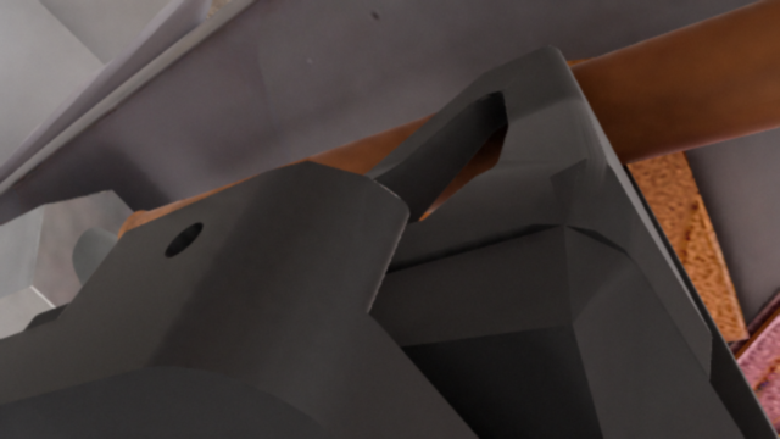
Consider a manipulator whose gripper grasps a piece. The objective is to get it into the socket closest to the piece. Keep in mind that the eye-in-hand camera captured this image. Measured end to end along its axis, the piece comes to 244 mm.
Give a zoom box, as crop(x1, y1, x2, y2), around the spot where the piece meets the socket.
crop(50, 180, 220, 350)
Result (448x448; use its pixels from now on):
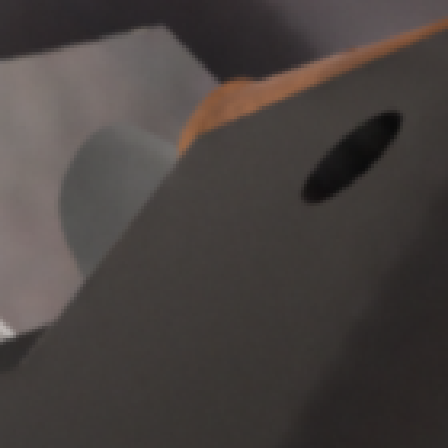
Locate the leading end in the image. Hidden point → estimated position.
(253, 178)
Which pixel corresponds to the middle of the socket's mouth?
(142, 219)
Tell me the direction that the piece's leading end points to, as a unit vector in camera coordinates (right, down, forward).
[-0.73, 0.18, 0.66]
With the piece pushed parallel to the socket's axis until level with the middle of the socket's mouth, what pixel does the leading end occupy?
(145, 221)
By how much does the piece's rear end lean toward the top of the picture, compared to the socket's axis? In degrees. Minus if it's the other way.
-3
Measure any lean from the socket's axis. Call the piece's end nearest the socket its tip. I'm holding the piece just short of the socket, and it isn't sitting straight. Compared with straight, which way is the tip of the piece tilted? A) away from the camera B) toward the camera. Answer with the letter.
A
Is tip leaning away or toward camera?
away
